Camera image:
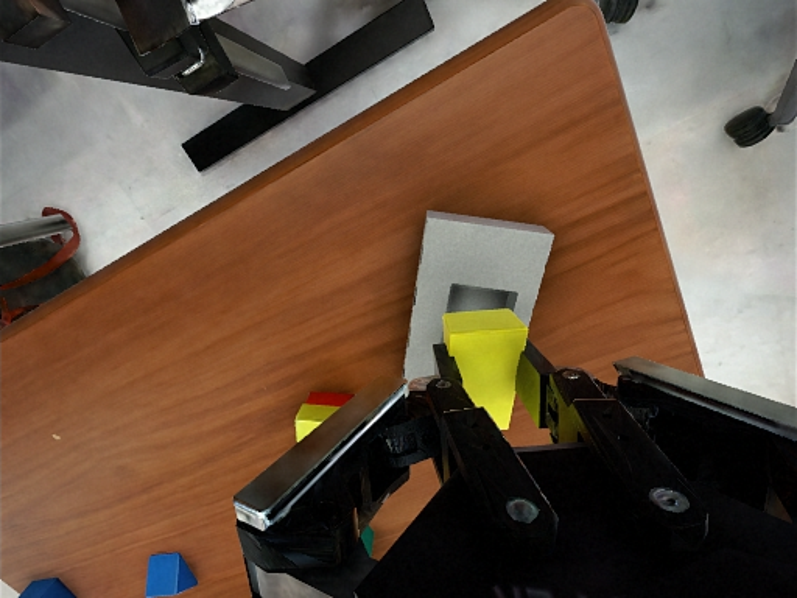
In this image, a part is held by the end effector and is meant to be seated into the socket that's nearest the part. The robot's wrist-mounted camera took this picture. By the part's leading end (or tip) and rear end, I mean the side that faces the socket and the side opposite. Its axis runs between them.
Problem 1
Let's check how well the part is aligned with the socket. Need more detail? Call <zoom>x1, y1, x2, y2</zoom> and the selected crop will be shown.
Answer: <zoom>340, 210, 610, 480</zoom>
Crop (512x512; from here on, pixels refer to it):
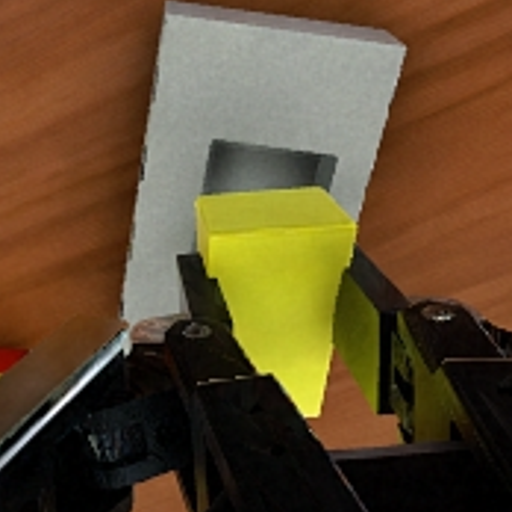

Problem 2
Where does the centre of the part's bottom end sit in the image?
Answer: (260, 307)

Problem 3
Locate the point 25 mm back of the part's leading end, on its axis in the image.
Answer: (283, 360)

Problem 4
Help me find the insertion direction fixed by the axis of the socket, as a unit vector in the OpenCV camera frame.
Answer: [0.07, -0.39, 0.92]

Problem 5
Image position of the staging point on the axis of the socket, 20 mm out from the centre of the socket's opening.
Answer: (259, 293)

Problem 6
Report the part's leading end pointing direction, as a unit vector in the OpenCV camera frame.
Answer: [0.00, -0.26, 0.96]

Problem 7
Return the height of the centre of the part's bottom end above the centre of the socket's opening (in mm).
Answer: 25.6 mm

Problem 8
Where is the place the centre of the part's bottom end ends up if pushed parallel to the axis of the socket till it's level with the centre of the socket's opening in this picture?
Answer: (249, 254)

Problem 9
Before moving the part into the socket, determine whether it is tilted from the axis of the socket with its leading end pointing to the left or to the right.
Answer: Left

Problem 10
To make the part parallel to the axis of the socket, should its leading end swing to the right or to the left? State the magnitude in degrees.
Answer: Right, 6 deg

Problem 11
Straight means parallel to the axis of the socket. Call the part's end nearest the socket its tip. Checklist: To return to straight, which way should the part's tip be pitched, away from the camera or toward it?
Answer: The tip should be pitched 6° toward the camera.

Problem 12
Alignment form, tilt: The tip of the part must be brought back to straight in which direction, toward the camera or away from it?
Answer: The tip must be brought back 6° toward the camera.

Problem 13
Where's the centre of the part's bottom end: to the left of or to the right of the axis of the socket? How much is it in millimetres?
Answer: Left, 0.5 mm

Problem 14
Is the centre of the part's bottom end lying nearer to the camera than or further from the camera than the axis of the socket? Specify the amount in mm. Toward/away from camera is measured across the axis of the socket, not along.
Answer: Further, 0.3 mm

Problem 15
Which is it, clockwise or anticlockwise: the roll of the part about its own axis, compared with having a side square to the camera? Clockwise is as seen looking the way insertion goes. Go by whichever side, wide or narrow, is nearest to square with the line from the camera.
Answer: Clockwise

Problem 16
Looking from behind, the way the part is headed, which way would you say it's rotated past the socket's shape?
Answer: Counterclockwise.
